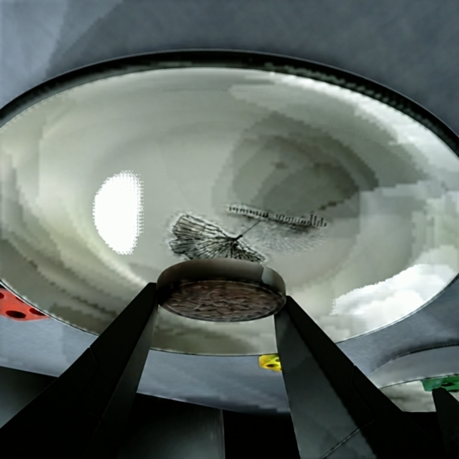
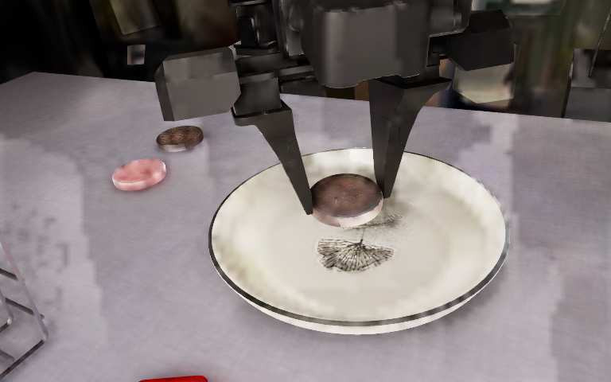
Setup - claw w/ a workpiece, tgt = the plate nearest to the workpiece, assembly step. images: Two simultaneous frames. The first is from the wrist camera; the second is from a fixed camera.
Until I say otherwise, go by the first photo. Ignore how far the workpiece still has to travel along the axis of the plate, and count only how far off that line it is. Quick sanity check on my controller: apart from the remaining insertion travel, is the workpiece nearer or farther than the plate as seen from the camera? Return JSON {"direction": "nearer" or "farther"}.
{"direction": "nearer"}
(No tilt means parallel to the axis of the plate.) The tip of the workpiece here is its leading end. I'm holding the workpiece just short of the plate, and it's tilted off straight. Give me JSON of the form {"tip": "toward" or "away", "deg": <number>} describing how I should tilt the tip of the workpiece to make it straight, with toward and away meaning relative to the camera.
{"tip": "away", "deg": 5}
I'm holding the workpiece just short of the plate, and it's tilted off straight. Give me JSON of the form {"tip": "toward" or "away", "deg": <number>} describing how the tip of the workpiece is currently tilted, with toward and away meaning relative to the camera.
{"tip": "toward", "deg": 5}
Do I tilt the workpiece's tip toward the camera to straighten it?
No.
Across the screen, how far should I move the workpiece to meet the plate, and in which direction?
0.7 mm to the right
